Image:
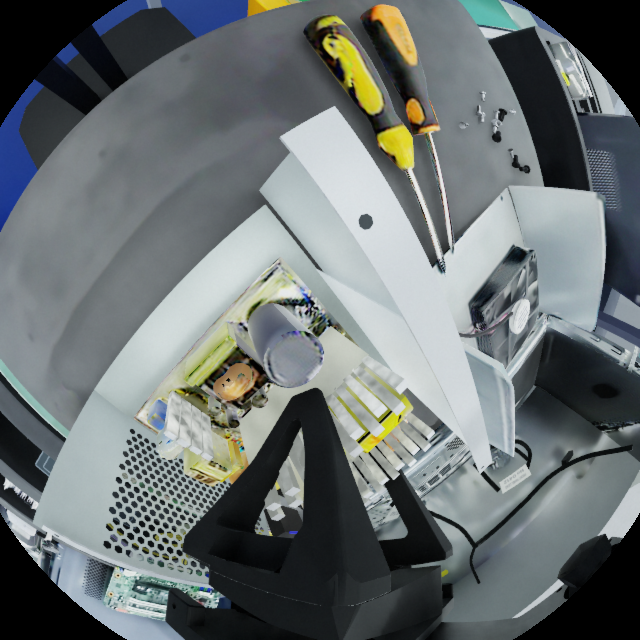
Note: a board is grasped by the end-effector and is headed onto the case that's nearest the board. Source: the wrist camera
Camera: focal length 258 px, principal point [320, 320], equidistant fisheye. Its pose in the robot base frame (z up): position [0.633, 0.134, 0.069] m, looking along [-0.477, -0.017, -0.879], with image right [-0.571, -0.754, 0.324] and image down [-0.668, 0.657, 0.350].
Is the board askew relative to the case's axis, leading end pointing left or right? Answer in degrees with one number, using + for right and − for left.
-4

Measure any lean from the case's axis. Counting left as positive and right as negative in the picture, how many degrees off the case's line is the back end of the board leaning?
-4°

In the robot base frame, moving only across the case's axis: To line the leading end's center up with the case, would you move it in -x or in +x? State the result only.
+x

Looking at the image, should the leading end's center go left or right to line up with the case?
Left

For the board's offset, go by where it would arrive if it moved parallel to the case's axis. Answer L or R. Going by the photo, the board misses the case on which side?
R

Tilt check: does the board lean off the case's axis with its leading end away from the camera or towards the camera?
Away

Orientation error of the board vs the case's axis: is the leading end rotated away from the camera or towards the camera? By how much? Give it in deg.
2° away

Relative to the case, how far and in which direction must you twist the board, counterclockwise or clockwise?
Twist it 2° clockwise.

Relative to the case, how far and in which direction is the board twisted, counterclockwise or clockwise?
It's twisted 2° counterclockwise.

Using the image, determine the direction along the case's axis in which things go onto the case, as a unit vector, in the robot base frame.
[0.00, 0.00, -1.00]

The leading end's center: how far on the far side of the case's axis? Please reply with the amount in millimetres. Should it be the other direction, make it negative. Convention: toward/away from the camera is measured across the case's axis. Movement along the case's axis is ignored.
+16

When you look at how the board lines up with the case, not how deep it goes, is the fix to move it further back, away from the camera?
No

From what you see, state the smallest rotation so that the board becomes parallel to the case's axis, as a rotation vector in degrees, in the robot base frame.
[-5, 1, 0]

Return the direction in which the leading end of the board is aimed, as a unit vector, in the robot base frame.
[0.01, 0.08, -1.00]

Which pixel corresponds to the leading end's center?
[291, 416]

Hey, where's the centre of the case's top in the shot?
[254, 392]

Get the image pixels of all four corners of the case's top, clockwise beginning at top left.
[265, 203], [399, 379], [258, 488], [93, 389]

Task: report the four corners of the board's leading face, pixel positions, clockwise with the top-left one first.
[280, 256], [405, 401], [301, 496], [134, 416]

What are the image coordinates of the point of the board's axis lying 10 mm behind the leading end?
[297, 427]

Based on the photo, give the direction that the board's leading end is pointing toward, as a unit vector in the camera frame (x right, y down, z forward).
[-0.39, -0.30, 0.87]

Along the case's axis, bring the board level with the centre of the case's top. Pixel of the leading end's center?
[287, 405]

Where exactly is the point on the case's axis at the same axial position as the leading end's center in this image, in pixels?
[256, 403]

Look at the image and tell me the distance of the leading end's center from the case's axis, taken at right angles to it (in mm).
23
